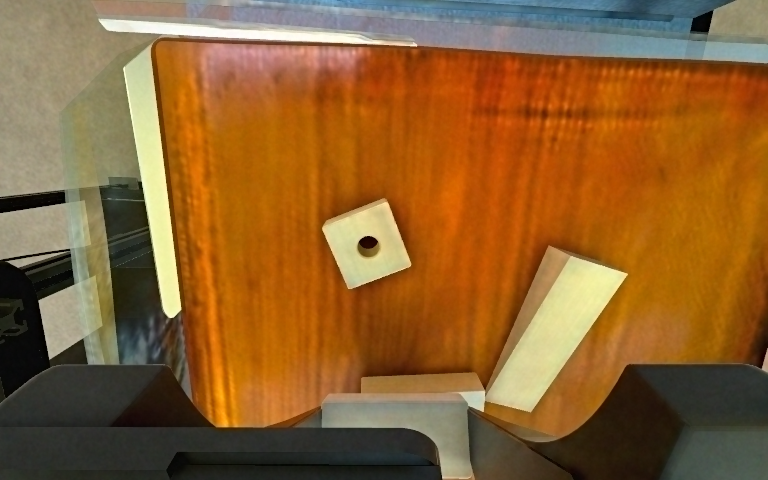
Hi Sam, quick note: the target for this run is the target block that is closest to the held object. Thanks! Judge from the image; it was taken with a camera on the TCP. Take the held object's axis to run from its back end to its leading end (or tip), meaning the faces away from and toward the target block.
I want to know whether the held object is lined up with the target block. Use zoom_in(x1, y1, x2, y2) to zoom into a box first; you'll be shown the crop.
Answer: zoom_in(240, 140, 580, 480)
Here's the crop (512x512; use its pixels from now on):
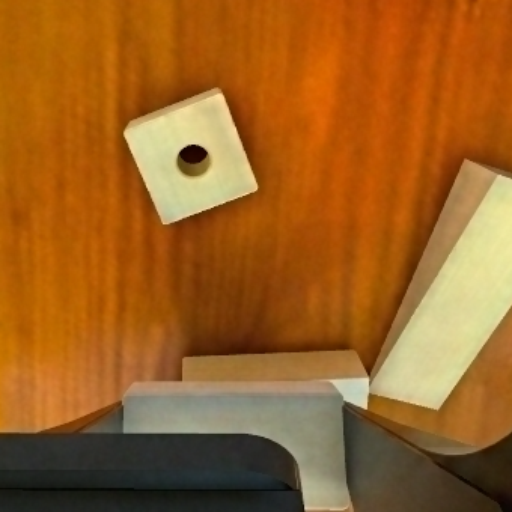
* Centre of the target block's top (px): (275,420)
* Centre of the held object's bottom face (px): (232,432)
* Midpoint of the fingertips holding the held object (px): (228,413)
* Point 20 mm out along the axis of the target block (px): (287,471)
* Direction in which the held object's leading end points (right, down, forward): [0.02, 0.21, 0.98]
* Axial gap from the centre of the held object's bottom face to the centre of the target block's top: 12 mm
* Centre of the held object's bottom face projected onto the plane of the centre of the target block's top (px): (229,403)
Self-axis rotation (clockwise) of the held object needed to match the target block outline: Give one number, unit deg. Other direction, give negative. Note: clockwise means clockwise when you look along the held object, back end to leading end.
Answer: -1
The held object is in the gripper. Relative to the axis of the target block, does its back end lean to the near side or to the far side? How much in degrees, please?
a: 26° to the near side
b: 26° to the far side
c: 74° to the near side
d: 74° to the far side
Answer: a
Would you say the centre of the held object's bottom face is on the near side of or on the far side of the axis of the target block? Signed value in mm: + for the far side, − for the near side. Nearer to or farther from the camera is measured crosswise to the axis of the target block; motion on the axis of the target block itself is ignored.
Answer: -9
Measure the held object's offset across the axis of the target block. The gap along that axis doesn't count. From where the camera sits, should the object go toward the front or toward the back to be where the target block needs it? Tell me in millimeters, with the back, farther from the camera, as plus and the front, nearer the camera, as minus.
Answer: +9 mm
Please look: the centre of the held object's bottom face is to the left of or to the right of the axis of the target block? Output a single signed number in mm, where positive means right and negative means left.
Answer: -14
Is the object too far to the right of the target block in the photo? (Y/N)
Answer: N
